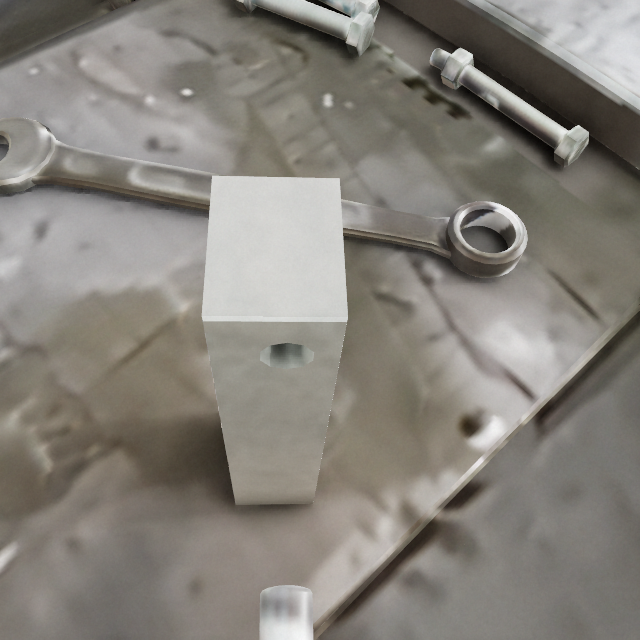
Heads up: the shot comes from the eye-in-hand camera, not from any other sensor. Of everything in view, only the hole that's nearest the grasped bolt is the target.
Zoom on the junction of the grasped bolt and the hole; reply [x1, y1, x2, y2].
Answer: [140, 250, 530, 640]
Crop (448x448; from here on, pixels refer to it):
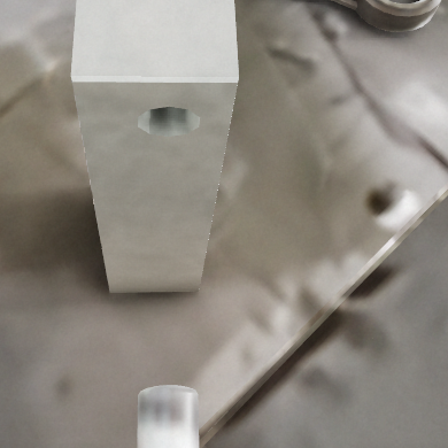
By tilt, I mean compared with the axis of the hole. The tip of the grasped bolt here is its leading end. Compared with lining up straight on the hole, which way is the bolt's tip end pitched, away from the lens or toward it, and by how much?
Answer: Toward the lens, 5°
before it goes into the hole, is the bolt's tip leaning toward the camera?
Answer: yes
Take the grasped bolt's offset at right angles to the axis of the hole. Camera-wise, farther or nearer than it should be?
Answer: Farther
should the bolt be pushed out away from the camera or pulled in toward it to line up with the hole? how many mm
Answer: pulled in toward the camera, 7 mm
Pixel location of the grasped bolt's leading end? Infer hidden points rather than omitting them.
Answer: (167, 385)
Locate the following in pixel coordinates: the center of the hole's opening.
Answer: (168, 122)
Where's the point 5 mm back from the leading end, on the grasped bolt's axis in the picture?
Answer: (167, 438)
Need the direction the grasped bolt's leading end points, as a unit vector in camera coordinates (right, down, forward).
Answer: [-0.02, -0.90, 0.44]
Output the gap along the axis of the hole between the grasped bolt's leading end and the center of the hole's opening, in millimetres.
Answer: 28
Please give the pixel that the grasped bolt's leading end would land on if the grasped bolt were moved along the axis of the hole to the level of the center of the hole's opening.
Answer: (167, 147)
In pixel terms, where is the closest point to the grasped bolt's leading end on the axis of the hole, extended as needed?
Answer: (169, 373)
